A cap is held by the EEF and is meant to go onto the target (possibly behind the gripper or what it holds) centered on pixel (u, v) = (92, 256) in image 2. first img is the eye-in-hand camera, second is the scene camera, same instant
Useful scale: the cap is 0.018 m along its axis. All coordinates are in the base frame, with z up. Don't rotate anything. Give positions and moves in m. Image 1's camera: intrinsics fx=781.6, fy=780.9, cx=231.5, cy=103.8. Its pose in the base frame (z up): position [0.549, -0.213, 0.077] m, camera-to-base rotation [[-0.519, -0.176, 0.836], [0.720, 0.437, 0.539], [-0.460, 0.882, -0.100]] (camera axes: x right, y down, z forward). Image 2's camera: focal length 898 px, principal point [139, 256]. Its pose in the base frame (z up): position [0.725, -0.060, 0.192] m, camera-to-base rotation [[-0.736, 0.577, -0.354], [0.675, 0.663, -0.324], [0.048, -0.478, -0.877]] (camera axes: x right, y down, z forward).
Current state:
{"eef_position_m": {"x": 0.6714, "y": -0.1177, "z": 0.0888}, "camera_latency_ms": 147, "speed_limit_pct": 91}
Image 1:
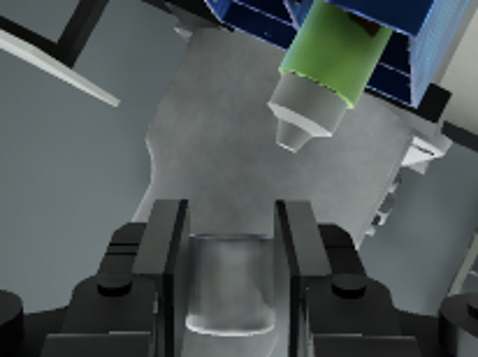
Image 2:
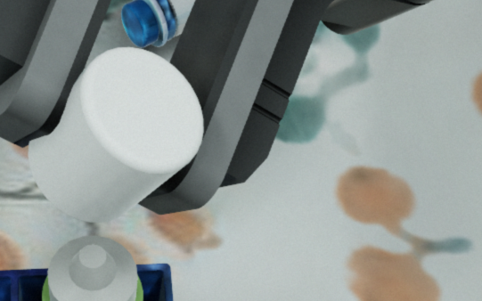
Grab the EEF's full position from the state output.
{"x": 0.6714, "y": -0.1177, "z": 0.0888}
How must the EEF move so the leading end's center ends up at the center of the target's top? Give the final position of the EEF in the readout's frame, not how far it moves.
{"x": 0.6726, "y": -0.1146, "z": 0.0674}
